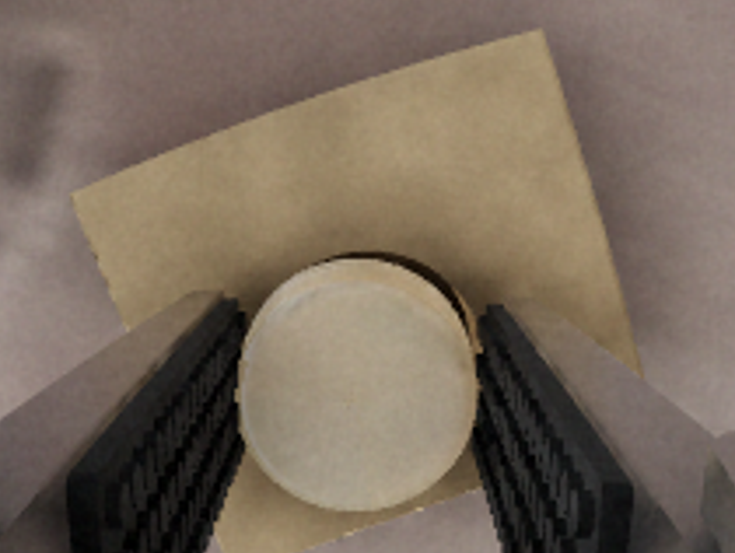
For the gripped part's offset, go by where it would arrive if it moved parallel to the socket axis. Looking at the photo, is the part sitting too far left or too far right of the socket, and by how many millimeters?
Too far left, 1.6 mm
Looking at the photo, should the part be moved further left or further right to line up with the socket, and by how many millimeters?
Further right, 1.6 mm
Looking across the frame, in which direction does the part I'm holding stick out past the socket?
To the left.
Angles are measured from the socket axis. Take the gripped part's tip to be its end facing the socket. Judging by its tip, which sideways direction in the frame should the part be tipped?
Left
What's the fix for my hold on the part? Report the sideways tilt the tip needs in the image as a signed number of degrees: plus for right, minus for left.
-4°
